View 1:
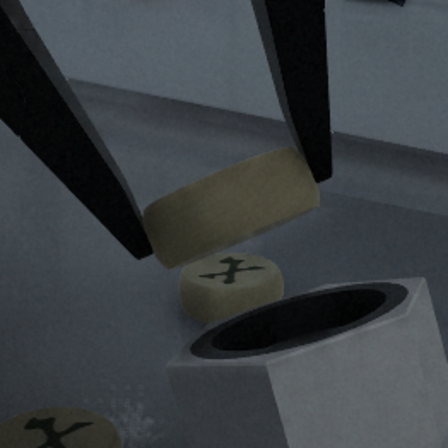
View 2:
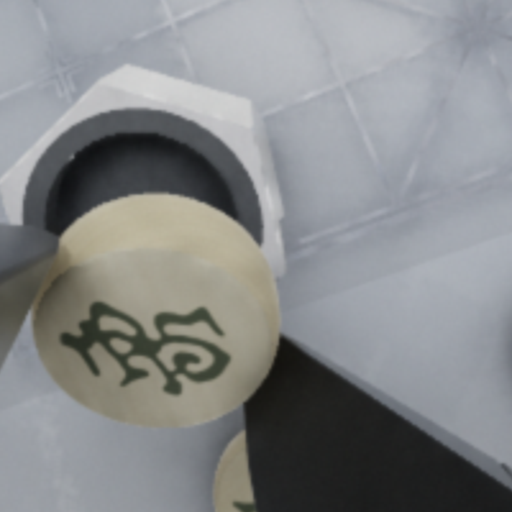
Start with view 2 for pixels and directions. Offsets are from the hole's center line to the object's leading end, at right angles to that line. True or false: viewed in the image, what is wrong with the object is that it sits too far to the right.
True
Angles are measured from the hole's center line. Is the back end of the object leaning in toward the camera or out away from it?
away
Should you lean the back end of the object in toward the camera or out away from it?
toward
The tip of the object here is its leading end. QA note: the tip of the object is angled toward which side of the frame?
Left
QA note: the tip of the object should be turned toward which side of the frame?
Right
